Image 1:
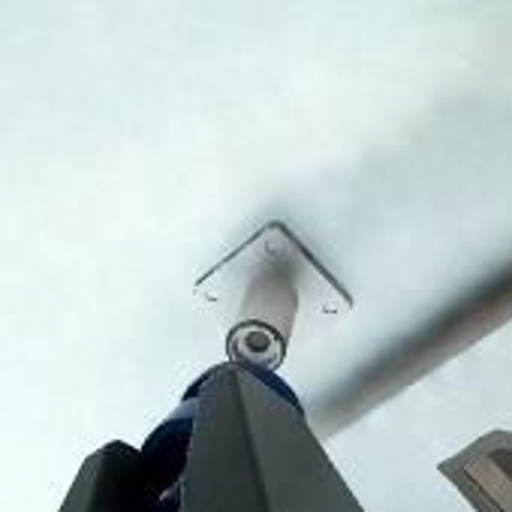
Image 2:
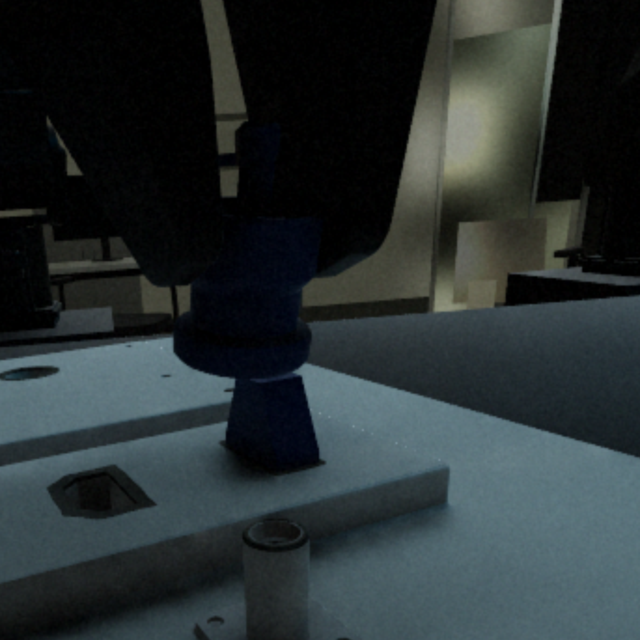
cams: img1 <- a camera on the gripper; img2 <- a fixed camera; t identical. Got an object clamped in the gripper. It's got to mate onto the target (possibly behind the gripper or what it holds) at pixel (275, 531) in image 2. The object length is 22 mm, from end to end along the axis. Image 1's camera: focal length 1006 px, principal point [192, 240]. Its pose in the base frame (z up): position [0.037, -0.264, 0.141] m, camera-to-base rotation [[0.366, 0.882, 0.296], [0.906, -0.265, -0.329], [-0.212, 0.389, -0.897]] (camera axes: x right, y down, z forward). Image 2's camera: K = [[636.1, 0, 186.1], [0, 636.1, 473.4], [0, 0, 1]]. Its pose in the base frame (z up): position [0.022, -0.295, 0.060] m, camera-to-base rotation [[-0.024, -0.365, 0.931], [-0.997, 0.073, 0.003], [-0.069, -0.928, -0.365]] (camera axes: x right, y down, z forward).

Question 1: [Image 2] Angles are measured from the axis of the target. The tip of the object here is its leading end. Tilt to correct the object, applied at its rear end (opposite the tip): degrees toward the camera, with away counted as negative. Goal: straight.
-9.3°
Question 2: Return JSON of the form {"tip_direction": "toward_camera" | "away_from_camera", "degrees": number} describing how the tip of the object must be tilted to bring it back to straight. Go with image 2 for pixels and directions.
{"tip_direction": "toward_camera", "degrees": 9.3}
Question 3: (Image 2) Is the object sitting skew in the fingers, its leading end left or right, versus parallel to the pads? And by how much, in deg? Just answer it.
Left, 0.2 degrees
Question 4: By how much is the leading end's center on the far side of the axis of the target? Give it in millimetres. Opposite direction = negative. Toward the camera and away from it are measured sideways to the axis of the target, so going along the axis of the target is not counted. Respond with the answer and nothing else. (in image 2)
-3
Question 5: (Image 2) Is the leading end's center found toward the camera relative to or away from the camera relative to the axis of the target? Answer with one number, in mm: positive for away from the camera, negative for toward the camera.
-3
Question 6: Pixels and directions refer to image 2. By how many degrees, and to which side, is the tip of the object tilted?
7.0° to the left
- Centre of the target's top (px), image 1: [254, 349]
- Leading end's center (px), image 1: [245, 419]
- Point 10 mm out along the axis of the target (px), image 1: [242, 388]
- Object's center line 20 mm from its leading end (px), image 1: [177, 508]
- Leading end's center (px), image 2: [240, 354]
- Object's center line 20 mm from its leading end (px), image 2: [258, 146]
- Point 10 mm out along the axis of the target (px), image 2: [274, 457]
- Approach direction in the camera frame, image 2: [0.07, 0.93, 0.37]
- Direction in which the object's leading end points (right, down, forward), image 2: [-0.04, 0.85, 0.52]
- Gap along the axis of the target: 23 mm
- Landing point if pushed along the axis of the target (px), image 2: [247, 545]
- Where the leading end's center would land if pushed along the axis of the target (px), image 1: [274, 323]
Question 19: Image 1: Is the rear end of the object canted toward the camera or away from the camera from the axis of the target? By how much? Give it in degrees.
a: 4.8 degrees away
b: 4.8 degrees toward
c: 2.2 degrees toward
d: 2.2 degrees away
b
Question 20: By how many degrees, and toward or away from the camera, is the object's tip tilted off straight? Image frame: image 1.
4.8 degrees, away from the camera.
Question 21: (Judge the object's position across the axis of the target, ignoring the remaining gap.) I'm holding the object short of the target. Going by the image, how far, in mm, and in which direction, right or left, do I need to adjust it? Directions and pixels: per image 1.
1 mm, left
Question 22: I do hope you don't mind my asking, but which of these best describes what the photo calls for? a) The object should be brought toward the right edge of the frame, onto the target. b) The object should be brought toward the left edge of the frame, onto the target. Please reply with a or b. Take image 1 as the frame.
b
